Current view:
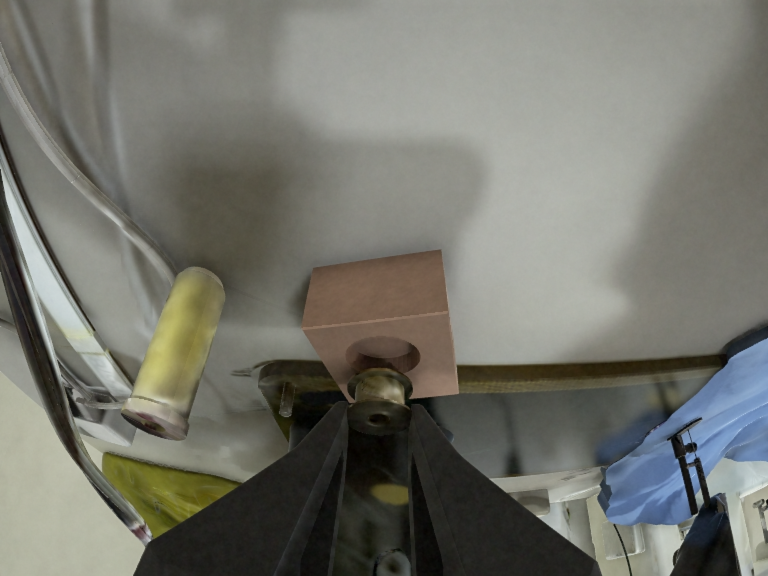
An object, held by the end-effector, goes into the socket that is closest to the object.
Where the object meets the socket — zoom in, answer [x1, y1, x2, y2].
[330, 310, 470, 450]
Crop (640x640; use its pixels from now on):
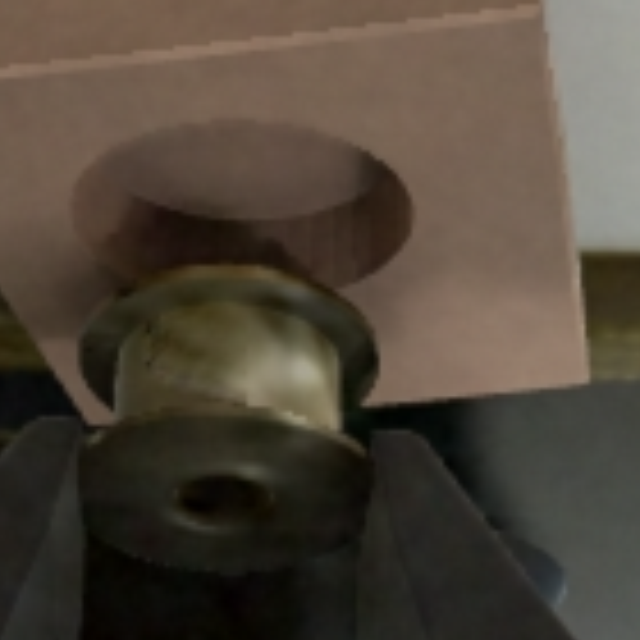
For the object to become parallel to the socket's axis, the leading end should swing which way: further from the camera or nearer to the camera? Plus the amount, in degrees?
7° nearer
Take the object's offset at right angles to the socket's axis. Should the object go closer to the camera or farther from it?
Closer
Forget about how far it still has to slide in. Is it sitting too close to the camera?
No
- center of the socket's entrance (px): (241, 219)
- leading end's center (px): (229, 355)
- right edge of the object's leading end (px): (379, 359)
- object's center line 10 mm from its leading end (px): (224, 480)
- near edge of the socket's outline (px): (244, 120)
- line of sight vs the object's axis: 55°
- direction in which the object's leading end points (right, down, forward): [0.02, -0.65, 0.76]
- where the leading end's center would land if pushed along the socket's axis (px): (231, 288)
